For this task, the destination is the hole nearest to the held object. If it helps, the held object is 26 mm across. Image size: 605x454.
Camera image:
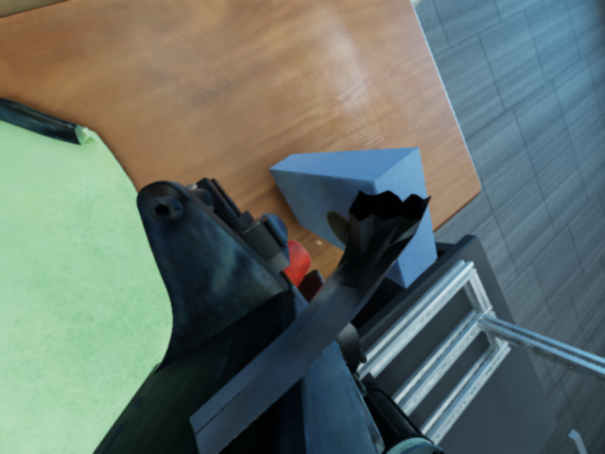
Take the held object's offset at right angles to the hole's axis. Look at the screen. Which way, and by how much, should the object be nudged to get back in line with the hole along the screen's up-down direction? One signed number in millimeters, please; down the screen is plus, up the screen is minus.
+6.3 mm

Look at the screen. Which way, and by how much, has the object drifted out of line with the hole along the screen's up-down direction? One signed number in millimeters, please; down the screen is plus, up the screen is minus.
-6.3 mm

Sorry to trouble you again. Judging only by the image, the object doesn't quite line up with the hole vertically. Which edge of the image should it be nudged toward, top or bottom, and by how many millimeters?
Bottom, 6.3 mm

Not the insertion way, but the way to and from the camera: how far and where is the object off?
6.6 mm too close to the camera

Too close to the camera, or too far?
Too close.

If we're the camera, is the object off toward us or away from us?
toward us
